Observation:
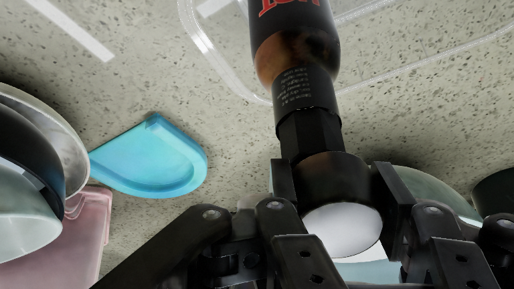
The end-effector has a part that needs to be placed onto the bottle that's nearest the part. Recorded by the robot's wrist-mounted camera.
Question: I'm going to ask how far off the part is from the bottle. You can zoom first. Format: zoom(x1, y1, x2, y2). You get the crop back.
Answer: zoom(250, 90, 410, 250)
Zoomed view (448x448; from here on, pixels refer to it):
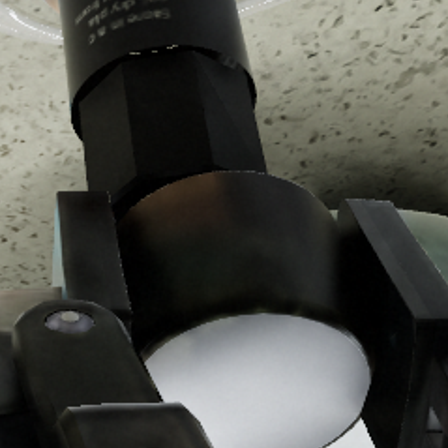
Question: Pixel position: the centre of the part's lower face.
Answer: [220, 258]
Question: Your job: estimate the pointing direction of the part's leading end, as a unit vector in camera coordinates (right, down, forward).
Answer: [0.00, -0.64, 0.77]
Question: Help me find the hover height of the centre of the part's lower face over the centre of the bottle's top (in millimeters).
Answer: 8.9
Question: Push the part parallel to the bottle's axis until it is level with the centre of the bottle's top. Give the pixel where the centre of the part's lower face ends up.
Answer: [211, 208]
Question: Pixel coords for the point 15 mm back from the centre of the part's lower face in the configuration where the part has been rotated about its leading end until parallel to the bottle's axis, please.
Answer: [238, 352]
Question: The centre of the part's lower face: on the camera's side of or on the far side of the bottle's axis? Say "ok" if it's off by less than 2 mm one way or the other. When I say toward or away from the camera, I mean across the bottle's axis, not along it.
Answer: Camera's side
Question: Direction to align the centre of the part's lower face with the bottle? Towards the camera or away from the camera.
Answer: Away
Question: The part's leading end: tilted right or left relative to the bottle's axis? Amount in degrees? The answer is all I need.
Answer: 0 degrees
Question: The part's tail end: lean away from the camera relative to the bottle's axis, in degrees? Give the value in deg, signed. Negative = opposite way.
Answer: -13
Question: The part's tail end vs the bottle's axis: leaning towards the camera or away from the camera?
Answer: Towards
